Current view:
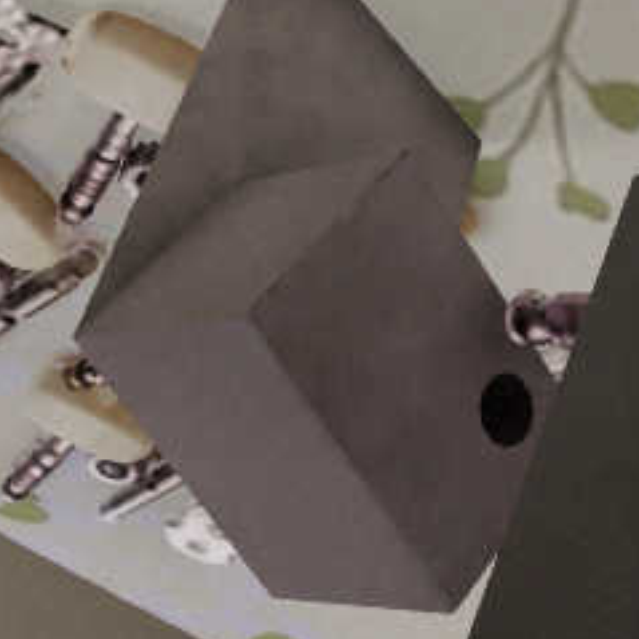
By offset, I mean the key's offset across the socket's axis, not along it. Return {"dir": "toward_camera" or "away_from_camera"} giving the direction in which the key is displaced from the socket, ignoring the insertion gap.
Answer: {"dir": "away_from_camera"}
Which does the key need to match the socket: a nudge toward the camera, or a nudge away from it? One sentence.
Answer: It needs a nudge toward the camera.
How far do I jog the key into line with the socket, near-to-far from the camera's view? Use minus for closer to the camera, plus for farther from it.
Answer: -2 mm
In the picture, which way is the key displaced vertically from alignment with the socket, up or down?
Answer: Up
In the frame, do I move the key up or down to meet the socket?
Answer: down
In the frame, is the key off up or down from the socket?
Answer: up
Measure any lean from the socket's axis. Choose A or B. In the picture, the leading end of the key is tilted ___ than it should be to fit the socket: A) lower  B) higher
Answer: B
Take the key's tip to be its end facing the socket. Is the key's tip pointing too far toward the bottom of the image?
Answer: No
